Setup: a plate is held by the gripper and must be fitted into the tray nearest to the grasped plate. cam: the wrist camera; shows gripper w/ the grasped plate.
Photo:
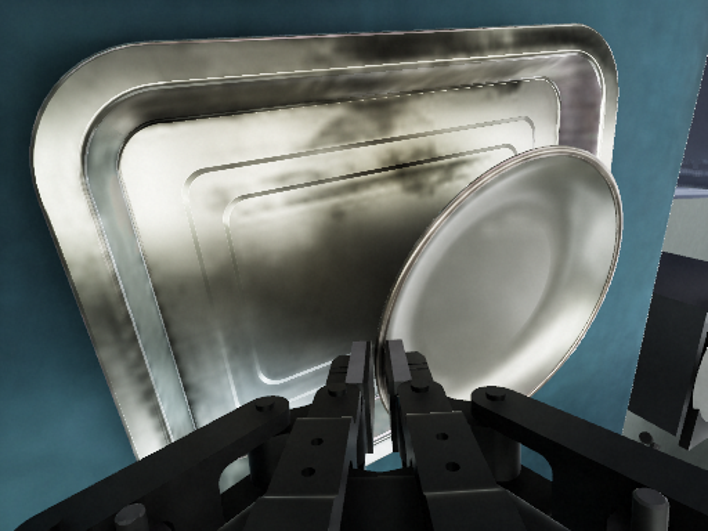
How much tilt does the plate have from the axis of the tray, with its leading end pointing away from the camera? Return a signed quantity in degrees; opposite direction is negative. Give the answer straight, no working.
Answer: -4.9
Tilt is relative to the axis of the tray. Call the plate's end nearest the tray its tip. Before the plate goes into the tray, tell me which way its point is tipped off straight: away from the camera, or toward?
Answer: Toward
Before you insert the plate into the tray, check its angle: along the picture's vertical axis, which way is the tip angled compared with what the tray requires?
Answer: Up
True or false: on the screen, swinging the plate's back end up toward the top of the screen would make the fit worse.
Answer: False
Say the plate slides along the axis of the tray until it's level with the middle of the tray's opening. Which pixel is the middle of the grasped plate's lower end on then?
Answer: (471, 286)
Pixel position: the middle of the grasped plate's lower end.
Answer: (489, 294)
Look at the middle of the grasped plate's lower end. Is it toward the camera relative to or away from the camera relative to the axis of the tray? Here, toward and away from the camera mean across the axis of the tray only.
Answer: away
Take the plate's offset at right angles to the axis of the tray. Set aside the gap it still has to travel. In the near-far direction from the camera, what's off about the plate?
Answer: It's too far from the camera.
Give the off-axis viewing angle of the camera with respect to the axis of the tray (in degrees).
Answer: 41.1 degrees
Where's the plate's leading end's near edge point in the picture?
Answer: (420, 264)
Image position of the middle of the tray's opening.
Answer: (423, 267)
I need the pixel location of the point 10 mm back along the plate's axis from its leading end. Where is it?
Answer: (506, 305)
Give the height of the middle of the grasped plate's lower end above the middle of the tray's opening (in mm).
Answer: 11.7 mm
